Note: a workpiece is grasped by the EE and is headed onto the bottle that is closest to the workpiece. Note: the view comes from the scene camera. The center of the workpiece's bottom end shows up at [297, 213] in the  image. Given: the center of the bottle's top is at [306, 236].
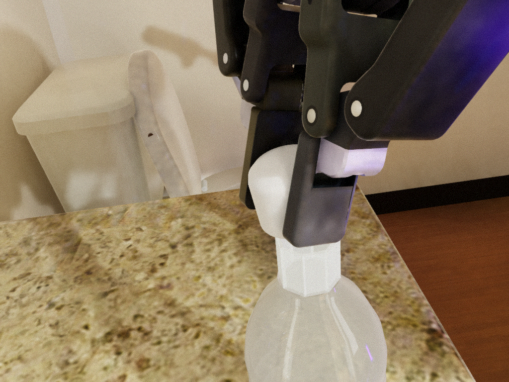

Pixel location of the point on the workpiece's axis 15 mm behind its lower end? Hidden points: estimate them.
[289, 179]
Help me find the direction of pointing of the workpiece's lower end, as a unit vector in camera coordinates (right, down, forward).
[0.25, 0.81, 0.54]
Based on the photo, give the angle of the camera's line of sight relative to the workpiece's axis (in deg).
54
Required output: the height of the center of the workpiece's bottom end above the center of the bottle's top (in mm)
5.1
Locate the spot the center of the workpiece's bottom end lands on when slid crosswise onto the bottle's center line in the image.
[306, 224]
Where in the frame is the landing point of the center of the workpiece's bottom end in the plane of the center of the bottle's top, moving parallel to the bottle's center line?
[298, 225]
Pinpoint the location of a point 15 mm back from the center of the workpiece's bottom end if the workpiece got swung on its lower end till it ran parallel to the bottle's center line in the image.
[295, 177]
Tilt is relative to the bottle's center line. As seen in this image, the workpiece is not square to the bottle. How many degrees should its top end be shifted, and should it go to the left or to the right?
9 degrees, to the right
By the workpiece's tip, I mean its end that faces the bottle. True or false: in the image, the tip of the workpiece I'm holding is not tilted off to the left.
True
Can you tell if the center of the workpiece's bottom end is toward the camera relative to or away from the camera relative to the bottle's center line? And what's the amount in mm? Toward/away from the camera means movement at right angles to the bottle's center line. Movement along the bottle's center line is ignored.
7.1 mm away
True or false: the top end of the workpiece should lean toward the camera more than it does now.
False
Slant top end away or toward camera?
away
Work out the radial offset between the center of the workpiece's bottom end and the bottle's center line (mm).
7.6
